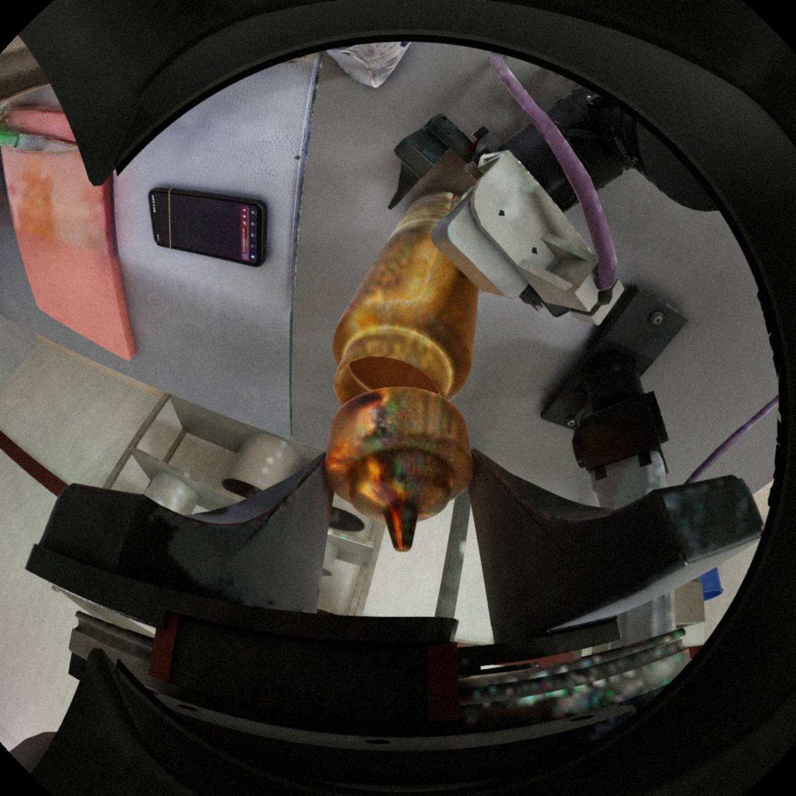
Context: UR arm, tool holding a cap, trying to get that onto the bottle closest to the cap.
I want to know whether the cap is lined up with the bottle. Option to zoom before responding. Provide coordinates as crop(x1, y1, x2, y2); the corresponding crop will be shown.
crop(180, 230, 530, 580)
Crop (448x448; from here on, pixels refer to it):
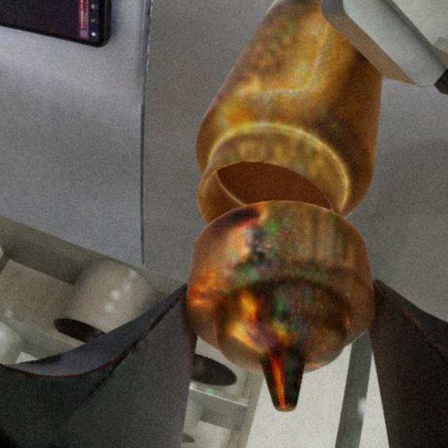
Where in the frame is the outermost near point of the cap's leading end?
(298, 200)
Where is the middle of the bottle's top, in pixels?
(265, 215)
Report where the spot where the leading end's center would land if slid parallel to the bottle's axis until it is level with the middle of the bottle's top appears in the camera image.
(290, 223)
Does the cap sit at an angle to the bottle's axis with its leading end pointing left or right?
Left
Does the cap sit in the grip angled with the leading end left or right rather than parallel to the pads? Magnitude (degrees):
Left, 1°
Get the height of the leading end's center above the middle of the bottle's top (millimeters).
18.1 mm
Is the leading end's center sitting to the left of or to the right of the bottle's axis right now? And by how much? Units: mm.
Right, 9.1 mm
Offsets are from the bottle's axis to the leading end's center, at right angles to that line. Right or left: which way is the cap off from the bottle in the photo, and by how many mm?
Right, 9.1 mm
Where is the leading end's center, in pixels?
(279, 265)
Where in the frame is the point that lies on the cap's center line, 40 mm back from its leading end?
(282, 376)
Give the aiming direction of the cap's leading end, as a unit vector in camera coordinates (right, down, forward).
[-0.02, -0.69, 0.72]
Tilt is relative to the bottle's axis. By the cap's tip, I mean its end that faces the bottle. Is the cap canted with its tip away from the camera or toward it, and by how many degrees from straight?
Tip away from the camera, 6°
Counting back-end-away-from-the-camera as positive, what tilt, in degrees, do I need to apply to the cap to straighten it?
6 degrees
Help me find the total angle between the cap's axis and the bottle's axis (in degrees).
14°
